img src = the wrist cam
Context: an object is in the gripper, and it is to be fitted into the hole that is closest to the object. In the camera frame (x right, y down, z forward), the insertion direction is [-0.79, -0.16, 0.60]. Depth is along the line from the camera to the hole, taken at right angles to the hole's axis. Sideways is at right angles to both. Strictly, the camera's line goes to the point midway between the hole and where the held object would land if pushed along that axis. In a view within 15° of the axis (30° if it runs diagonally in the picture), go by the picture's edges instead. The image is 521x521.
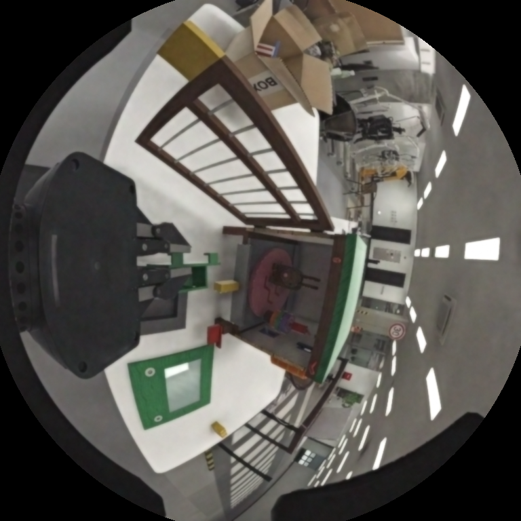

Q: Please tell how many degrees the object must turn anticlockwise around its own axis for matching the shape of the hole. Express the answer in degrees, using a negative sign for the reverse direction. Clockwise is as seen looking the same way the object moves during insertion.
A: -5
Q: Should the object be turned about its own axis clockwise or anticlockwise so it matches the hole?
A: Clockwise
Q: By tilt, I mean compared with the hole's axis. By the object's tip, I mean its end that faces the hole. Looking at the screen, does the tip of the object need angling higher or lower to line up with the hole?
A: Higher
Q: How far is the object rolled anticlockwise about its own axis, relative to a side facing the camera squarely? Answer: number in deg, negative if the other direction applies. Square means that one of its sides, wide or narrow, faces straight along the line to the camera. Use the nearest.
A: 11
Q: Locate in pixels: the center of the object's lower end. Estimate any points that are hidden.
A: (171, 275)
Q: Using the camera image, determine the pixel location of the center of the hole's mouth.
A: (154, 306)
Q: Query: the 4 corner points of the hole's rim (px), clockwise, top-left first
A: (128, 293), (178, 291), (177, 317), (128, 322)
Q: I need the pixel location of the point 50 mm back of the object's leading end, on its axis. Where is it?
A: (196, 279)
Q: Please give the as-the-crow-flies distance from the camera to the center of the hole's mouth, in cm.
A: 24.9 cm
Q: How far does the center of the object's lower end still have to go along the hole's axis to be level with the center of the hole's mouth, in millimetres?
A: Unclear from this far: about 0 to 19 mm. A closer look would settle it.
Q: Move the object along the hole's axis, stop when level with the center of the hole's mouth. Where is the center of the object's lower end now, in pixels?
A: (166, 273)
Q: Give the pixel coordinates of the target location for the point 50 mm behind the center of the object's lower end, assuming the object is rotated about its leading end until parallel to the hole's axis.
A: (193, 287)
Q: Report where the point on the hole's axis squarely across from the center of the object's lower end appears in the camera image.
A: (158, 311)
